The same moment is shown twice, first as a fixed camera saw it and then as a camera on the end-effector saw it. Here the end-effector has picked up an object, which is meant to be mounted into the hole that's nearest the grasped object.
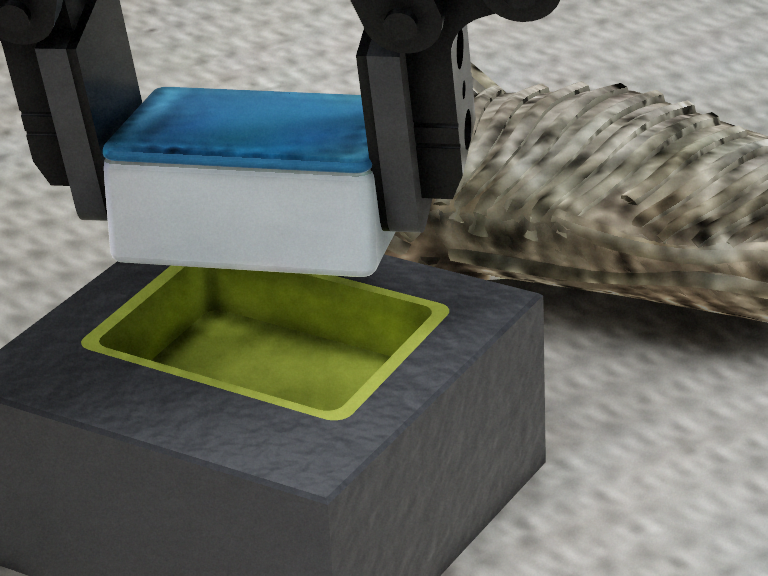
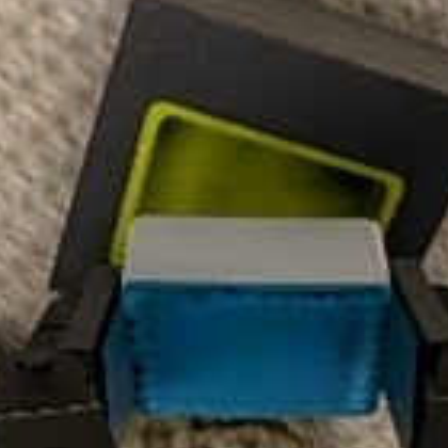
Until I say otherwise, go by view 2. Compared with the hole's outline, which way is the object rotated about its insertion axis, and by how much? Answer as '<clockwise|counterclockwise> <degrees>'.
counterclockwise 17
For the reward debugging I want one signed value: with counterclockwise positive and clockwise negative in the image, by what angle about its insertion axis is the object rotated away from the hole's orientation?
17°
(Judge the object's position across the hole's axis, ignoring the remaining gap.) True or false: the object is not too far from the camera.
False
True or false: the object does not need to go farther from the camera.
True
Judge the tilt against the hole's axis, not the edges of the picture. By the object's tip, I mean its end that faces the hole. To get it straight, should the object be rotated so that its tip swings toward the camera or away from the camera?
Away from the camera
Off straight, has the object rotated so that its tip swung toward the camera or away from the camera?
Toward the camera
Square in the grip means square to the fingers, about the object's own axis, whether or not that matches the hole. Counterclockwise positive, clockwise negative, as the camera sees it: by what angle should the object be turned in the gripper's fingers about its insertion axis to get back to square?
2°
